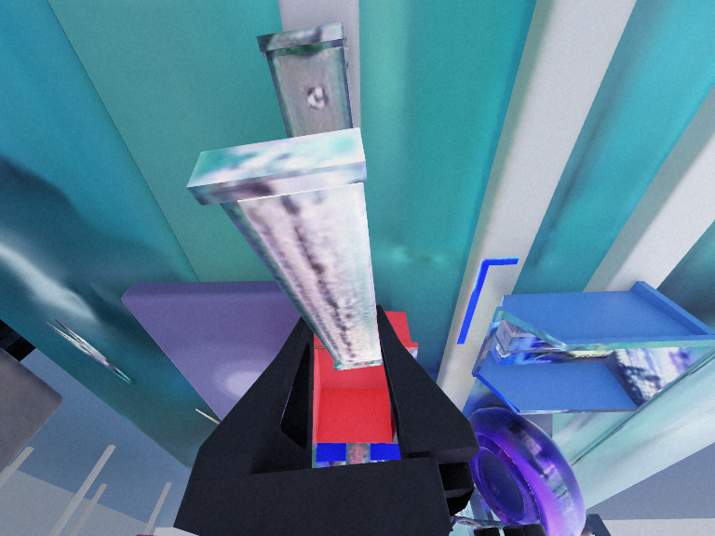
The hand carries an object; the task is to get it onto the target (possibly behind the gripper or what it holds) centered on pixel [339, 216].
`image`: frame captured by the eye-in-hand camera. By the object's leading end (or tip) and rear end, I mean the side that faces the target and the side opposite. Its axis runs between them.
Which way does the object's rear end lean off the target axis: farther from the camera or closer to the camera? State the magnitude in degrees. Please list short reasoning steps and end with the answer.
Leading end at (339, 302)
10 mm back along its center line: (340, 320)
If it were straight, that would be at (338, 316)
The difference has a component of 4.3 px farther from the camera
At about 1.33 px/mm, that's 4.3 / 1.33 = 3.2 mm
Its rear end leans asin(3.2 / 10) = 19° that way, so its leading end points closer to the camera
Final answer: 19 degrees farther

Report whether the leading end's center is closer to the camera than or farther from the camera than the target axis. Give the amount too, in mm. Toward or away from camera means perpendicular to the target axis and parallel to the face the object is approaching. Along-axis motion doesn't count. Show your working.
Leading end at (339, 302), target at (339, 216)
Gap along the axis ≈ 56.8 mm
Pushed straight on, it lands at (343, 247)
Its miss has a component of 30.5 px farther from the camera
Scale that way ≈ 1.28 px/mm
Offset = 30.5 / 1.28 = 23.8 mm
Final answer: 23.8 mm farther

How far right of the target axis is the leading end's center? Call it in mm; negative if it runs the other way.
5.0

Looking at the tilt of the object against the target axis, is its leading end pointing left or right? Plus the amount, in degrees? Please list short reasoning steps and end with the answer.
Leading end at (339, 302)
10 mm back along its center line: (340, 320)
If it were straight, that would be at (338, 316)
The difference has a component of 2.4 px right
At about 1.94 px/mm, that's 2.4 / 1.94 = 1.2 mm
Its rear end leans asin(1.2 / 10) = 7° that way, so its leading end points left
Final answer: 7 degrees left

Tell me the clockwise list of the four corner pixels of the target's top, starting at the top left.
(276, 55), (344, 44), (374, 305), (336, 308)

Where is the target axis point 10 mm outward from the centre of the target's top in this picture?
(338, 223)
